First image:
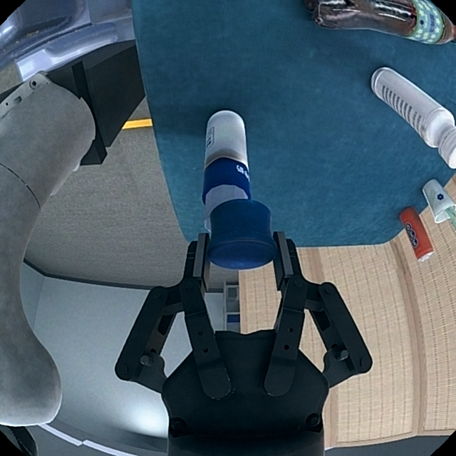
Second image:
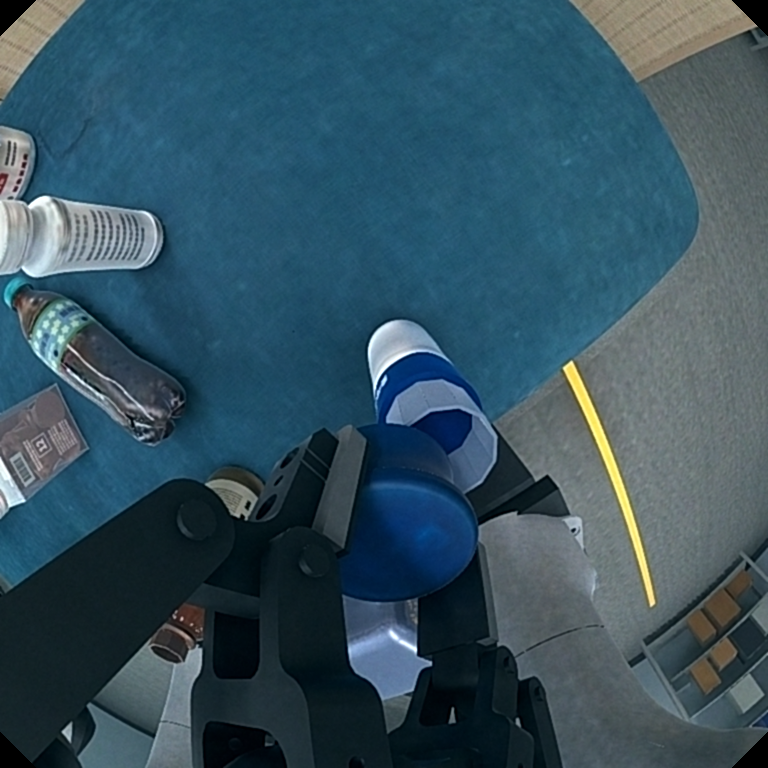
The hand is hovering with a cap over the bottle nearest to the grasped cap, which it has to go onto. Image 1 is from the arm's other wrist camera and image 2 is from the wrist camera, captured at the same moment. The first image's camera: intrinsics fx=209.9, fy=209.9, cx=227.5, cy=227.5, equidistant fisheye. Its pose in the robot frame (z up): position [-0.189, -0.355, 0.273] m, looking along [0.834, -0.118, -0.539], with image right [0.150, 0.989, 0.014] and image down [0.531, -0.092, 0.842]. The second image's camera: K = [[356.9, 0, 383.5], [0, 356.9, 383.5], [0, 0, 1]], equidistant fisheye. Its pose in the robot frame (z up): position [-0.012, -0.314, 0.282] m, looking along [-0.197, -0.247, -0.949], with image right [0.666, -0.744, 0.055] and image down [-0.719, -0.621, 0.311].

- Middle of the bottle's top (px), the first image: (226, 224)
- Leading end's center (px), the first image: (240, 218)
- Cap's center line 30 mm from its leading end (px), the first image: (242, 254)
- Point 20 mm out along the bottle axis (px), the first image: (227, 245)
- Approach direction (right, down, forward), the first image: [-0.01, -0.84, 0.54]
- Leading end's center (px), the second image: (384, 484)
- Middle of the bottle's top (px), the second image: (445, 456)
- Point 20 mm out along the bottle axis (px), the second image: (459, 487)
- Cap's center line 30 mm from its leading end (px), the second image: (390, 547)
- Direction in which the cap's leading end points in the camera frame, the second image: [-0.05, -0.33, 0.94]
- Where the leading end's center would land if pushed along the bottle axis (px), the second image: (382, 471)
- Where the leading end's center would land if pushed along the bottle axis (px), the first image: (240, 209)

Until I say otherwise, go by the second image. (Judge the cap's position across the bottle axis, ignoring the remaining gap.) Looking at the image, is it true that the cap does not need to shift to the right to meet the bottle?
No

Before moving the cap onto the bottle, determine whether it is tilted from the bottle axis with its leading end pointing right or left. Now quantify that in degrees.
0°

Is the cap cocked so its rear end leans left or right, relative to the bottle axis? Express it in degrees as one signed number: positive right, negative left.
0

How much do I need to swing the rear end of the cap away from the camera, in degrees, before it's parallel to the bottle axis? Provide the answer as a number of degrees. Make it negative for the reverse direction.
-1

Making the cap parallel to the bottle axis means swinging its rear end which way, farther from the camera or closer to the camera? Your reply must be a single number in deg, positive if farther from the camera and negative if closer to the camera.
-1

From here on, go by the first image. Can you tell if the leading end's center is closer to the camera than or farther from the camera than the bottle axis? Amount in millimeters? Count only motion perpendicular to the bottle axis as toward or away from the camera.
Closer, 20.3 mm
